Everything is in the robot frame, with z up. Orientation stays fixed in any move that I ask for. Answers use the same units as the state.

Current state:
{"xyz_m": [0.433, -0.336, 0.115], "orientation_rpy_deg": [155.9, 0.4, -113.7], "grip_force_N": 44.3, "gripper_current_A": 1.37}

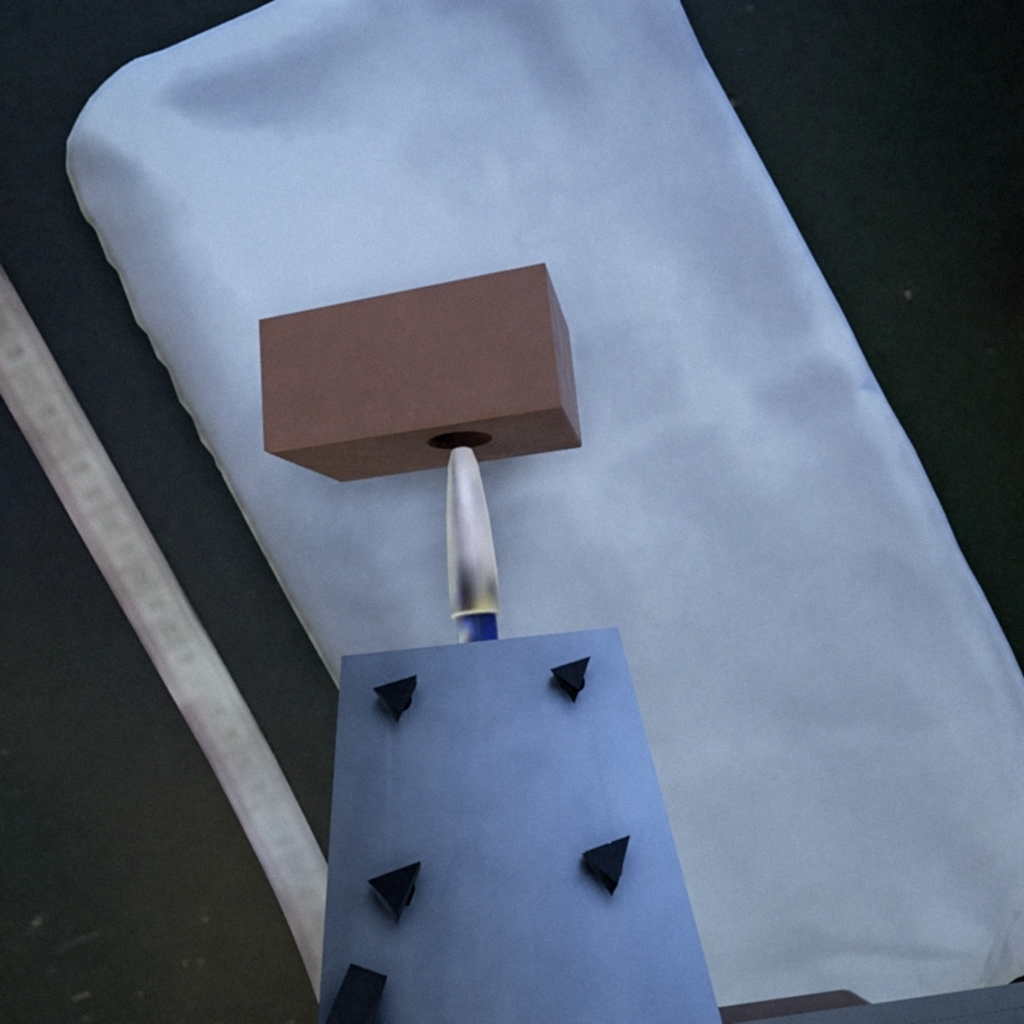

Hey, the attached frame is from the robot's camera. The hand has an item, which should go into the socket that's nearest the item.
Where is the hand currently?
[0.433, -0.336, 0.115]
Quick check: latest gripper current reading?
1.37 A
